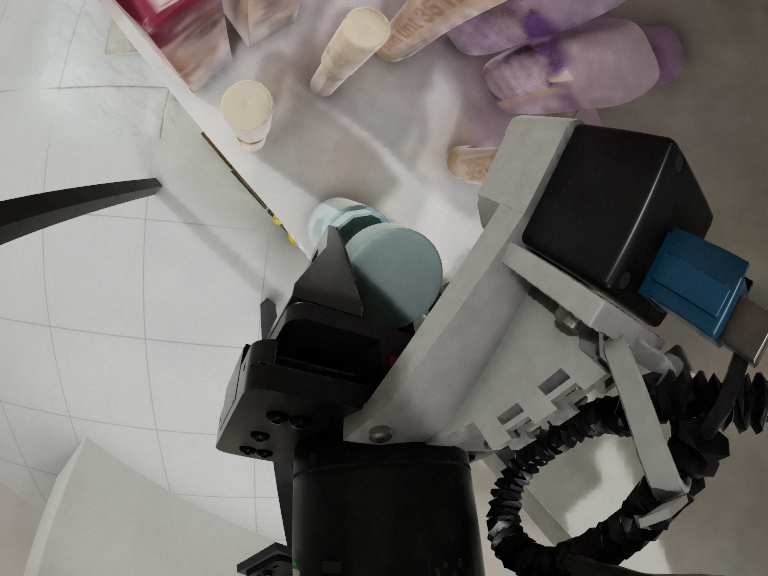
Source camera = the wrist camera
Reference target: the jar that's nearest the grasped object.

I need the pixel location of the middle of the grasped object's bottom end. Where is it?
x=383, y=270
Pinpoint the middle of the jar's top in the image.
x=366, y=248
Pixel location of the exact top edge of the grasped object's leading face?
x=383, y=222
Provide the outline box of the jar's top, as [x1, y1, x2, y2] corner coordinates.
[330, 213, 399, 283]
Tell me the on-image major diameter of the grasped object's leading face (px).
96
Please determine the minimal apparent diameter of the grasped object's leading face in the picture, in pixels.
87
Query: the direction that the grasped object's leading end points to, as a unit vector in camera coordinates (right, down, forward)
[-0.33, -0.32, 0.89]
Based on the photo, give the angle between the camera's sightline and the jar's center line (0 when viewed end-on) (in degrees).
21
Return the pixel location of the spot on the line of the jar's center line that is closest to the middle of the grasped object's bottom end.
x=381, y=260
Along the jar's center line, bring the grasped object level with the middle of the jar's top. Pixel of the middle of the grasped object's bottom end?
x=367, y=257
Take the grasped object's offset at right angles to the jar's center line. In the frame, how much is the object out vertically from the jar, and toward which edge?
4 mm, toward the bottom edge
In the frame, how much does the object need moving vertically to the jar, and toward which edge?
4 mm, toward the top edge
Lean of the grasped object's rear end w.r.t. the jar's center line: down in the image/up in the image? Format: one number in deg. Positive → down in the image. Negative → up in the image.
0
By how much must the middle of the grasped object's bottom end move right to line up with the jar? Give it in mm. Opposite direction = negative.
-1
